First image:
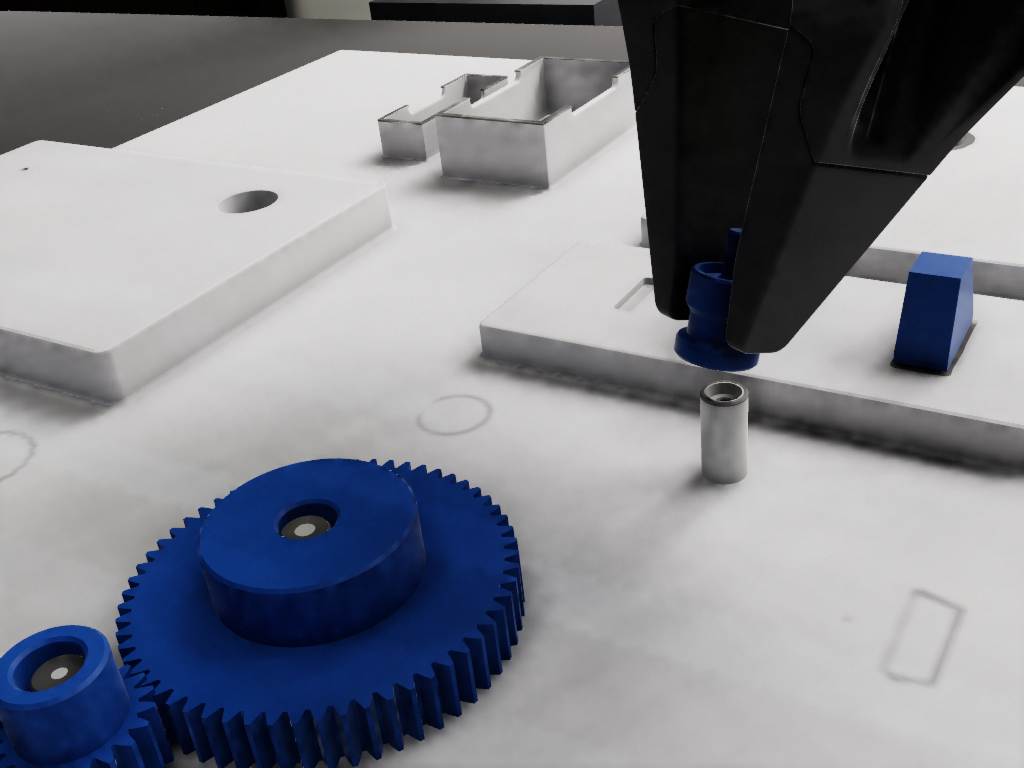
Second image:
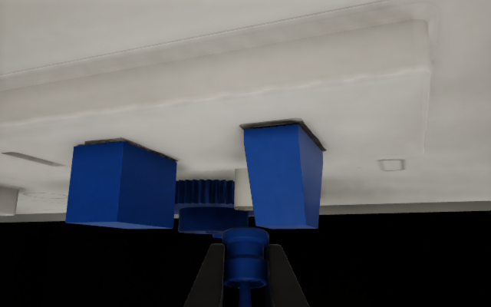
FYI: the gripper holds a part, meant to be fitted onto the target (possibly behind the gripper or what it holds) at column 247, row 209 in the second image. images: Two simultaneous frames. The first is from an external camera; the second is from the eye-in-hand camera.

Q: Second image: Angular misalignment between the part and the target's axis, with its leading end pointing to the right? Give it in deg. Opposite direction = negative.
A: 0
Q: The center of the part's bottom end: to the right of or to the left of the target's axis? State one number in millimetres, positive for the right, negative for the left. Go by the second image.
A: -0.5
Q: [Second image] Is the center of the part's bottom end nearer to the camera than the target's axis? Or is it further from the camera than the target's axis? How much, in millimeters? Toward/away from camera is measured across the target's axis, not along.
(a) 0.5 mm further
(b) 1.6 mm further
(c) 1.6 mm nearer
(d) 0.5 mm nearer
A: b
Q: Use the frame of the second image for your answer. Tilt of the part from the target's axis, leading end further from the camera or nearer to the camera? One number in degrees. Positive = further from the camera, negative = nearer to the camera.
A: +15
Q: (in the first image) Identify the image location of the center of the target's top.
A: (724, 391)
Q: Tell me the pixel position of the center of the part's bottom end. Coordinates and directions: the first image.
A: (715, 357)
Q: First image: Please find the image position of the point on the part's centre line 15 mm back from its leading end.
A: (731, 273)
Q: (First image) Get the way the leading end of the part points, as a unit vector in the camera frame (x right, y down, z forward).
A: [-0.12, 0.93, 0.36]
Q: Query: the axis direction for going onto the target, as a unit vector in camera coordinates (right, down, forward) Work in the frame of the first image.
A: [0.10, 0.86, 0.50]
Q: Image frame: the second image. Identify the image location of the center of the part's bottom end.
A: (245, 233)
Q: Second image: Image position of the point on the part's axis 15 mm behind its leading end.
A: (245, 283)
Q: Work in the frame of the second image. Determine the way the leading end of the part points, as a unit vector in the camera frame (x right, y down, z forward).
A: [0.01, -0.87, 0.48]
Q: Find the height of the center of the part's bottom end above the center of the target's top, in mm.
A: 7.4
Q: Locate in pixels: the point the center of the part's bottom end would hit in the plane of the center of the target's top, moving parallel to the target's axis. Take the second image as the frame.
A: (245, 210)
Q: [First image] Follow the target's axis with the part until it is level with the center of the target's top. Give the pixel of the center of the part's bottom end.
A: (715, 393)
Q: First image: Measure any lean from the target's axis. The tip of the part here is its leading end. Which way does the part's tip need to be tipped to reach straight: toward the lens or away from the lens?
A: Away from the lens, by 11°.
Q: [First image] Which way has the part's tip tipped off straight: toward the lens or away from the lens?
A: Toward the lens, by 11°.
